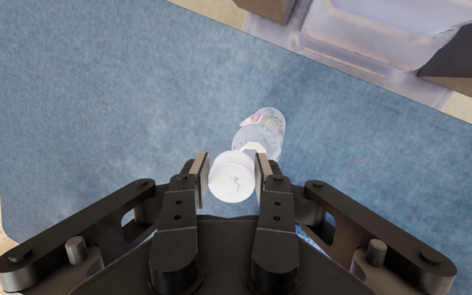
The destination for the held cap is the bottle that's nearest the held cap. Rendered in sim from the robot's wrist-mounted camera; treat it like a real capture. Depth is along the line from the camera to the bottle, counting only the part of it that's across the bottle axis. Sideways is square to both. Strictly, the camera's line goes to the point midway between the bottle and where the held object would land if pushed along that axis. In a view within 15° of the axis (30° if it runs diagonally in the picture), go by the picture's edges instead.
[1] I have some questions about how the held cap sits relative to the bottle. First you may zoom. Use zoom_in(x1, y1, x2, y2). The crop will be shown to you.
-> zoom_in(190, 110, 290, 210)
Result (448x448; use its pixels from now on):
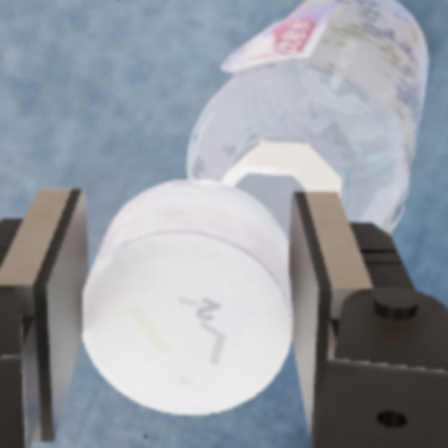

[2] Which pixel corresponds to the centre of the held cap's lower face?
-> (197, 264)

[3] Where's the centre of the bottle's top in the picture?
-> (268, 225)

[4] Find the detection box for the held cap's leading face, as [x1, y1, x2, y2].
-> [103, 176, 292, 346]

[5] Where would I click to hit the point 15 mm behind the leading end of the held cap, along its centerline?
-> (188, 308)

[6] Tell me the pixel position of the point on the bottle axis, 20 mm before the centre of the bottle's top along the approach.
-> (250, 262)

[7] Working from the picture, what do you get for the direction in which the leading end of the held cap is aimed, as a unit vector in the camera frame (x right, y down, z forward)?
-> [0.08, -0.37, 0.92]

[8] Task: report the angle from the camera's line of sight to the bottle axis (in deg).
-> 24

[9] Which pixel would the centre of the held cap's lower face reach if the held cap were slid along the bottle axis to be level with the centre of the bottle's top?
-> (244, 187)

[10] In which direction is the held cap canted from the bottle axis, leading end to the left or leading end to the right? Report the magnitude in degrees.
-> 10° left

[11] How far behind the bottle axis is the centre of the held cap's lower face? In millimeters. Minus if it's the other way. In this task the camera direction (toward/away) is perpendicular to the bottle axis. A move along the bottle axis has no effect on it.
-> -5
